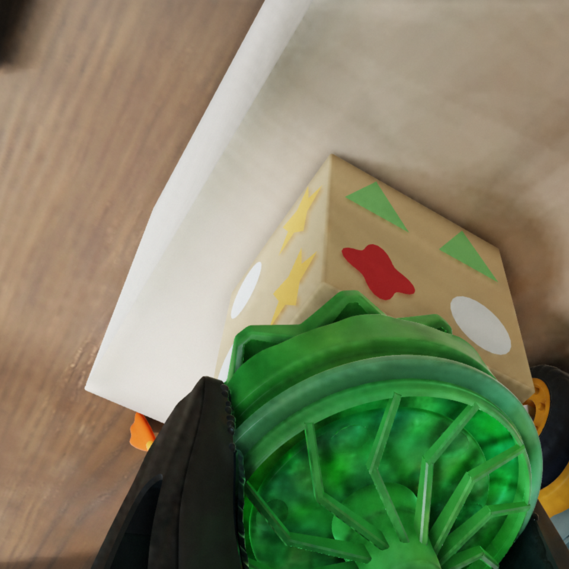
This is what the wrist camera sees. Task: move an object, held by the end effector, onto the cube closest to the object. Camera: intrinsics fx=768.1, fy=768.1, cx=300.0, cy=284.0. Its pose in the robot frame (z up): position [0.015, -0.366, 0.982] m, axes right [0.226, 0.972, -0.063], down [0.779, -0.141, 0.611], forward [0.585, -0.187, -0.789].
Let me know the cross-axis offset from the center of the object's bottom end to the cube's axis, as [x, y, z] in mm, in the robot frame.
[22.8, 0.5, 0.0]

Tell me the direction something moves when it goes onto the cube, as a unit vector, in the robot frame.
[0.00, 0.00, -1.00]

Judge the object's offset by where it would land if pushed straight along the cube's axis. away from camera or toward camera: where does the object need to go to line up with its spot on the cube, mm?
away from camera, 22.3 mm

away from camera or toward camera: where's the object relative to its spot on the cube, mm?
toward camera, 22.3 mm

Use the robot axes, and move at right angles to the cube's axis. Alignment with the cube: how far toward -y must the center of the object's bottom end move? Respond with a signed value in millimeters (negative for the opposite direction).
-0.5

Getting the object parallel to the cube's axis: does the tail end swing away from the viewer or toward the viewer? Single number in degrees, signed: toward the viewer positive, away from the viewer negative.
-10

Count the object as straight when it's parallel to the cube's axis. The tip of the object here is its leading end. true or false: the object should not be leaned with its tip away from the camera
true

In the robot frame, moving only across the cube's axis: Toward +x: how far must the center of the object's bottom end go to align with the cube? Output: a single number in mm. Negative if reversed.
22.8

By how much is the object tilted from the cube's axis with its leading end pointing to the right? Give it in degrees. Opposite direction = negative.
-17

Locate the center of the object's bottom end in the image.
[333, 423]

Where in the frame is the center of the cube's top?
[361, 417]

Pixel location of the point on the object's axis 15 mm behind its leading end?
[361, 485]

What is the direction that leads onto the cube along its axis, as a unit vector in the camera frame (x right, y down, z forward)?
[0.06, -0.61, 0.79]

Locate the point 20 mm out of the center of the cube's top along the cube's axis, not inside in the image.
[361, 499]

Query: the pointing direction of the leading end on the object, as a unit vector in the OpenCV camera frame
[-0.23, -0.45, 0.86]

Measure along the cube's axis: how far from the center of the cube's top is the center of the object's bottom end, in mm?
21.8 mm

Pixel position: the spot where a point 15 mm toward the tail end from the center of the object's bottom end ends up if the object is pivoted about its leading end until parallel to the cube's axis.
[330, 499]

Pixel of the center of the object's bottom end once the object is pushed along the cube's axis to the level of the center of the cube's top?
[337, 334]

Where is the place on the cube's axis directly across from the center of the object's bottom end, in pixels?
[361, 508]
